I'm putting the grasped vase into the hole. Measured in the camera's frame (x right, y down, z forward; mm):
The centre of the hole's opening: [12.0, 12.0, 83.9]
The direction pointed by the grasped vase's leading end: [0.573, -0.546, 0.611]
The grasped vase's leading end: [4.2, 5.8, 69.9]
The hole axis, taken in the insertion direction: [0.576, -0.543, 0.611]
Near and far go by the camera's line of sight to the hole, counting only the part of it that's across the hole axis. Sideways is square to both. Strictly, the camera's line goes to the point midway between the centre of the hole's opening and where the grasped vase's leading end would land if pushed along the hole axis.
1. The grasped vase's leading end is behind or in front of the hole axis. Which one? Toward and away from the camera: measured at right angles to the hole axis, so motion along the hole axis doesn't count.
in front

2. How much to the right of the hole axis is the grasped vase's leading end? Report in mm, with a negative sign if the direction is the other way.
-7.7

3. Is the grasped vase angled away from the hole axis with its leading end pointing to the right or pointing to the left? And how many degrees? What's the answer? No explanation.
left, 0.3 degrees
